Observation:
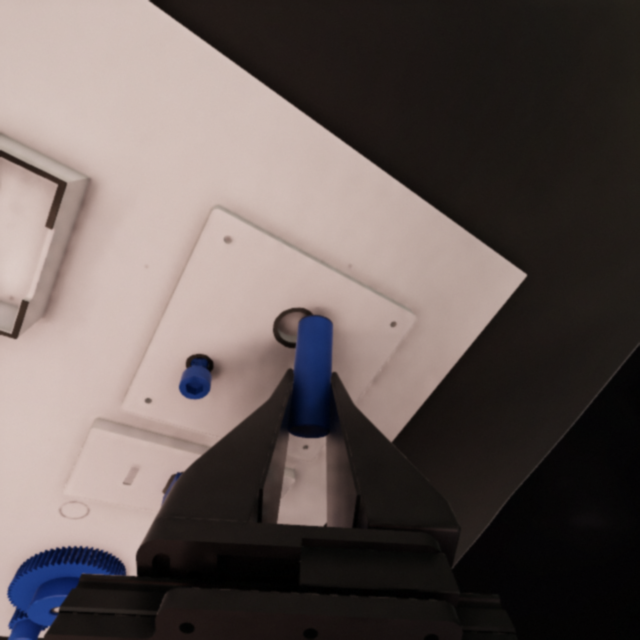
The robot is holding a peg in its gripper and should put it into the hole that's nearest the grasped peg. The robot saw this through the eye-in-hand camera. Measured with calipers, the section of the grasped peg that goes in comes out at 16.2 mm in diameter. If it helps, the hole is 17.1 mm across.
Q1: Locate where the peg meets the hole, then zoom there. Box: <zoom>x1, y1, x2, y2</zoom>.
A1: <zoom>240, 260, 440, 460</zoom>
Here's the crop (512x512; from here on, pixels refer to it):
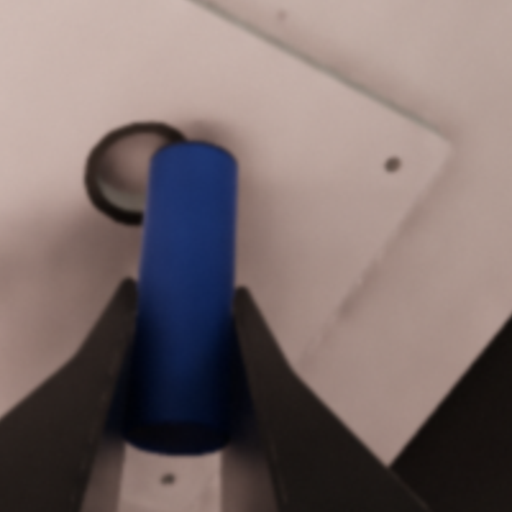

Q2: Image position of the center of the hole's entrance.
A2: [142, 174]

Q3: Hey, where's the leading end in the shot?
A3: [193, 164]

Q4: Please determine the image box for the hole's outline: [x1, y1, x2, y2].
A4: [96, 133, 186, 213]

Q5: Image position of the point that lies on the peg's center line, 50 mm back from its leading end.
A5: [176, 441]

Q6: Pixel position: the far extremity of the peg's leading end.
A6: [207, 188]

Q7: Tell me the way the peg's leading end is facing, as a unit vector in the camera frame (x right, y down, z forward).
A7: [0.04, -0.82, 0.58]

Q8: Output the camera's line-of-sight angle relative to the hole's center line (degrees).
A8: 29°

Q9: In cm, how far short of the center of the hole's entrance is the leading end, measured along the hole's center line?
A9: 0.71 cm

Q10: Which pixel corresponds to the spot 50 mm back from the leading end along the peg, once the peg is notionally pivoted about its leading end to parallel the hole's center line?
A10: [262, 336]

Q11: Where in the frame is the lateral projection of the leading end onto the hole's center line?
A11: [147, 192]

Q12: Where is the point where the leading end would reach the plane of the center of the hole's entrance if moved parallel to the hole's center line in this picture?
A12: [187, 147]

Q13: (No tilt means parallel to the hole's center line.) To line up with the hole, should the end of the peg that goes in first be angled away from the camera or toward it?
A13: away

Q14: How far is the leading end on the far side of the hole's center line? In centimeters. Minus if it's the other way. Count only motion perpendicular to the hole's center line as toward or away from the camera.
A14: -0.24

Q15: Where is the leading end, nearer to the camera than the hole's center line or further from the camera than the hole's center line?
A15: nearer
